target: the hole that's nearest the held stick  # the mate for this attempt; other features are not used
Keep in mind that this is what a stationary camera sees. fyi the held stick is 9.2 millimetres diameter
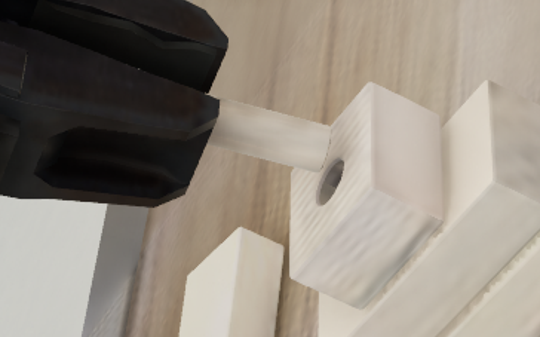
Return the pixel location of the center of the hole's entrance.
[328, 181]
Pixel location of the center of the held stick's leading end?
[324, 149]
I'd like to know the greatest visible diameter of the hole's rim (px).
51 px
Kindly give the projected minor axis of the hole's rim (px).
19 px
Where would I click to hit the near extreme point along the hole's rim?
[337, 185]
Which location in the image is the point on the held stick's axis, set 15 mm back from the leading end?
[248, 130]
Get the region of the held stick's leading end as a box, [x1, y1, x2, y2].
[317, 126, 332, 173]
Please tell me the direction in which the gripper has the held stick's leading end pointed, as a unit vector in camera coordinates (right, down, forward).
[0.95, 0.24, 0.20]
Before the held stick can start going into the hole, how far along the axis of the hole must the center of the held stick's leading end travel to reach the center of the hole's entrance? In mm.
3.5 mm
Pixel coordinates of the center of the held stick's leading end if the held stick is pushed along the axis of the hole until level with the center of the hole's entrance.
[339, 157]
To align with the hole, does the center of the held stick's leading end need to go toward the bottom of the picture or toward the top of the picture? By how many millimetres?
down, 5.1 mm
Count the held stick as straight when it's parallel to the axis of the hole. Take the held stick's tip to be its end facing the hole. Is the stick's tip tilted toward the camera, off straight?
Yes.
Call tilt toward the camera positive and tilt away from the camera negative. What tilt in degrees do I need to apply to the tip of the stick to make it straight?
-10°
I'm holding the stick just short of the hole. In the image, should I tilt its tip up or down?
Down
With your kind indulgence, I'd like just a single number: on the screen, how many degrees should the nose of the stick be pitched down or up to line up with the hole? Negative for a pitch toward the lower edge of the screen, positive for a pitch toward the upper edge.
-10°
